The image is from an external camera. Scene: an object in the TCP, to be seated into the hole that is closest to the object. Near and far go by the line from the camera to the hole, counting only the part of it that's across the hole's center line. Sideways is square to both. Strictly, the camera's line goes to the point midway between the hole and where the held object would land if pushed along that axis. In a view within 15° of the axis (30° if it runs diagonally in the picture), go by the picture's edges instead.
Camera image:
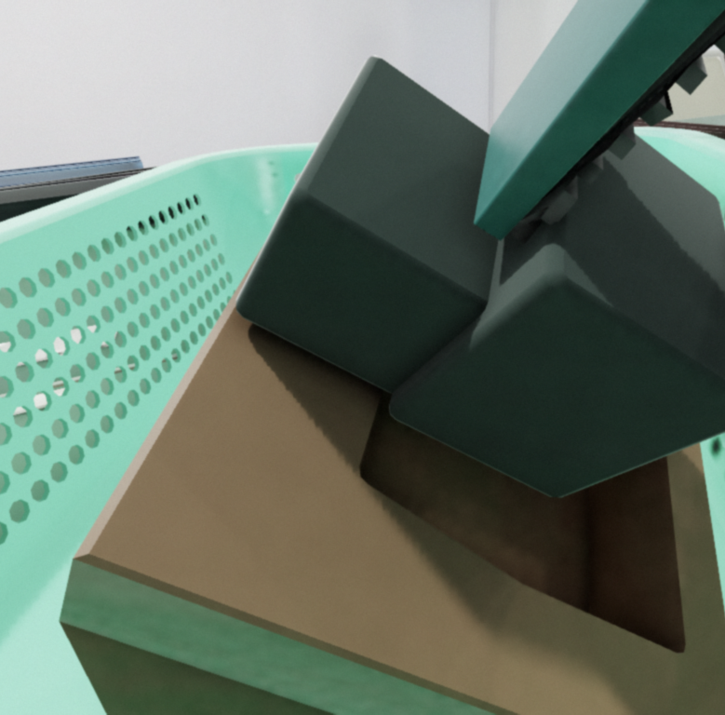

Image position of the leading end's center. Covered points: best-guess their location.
[430, 321]
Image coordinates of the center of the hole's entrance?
[542, 453]
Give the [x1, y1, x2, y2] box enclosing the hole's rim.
[362, 295, 683, 647]
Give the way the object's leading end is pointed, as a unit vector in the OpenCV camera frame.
[-0.50, 0.46, 0.74]
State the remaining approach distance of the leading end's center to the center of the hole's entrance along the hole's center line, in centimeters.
0.13 cm
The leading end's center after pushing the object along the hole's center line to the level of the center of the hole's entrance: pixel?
[427, 325]
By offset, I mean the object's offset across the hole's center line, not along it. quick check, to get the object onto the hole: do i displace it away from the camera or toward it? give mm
away from the camera, 2.9 mm
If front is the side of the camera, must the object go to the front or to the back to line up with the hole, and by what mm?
To the back, 2.9 mm.
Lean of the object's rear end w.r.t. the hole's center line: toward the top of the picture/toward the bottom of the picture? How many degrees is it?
down, 2°
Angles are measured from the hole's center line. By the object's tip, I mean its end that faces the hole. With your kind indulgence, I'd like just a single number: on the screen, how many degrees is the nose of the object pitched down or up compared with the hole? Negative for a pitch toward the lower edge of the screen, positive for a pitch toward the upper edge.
+2°
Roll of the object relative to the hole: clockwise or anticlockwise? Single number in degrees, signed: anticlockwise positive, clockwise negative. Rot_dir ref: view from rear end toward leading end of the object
1
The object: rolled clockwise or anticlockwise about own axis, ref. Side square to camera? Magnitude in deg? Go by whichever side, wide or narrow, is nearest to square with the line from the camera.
anticlockwise, 23°
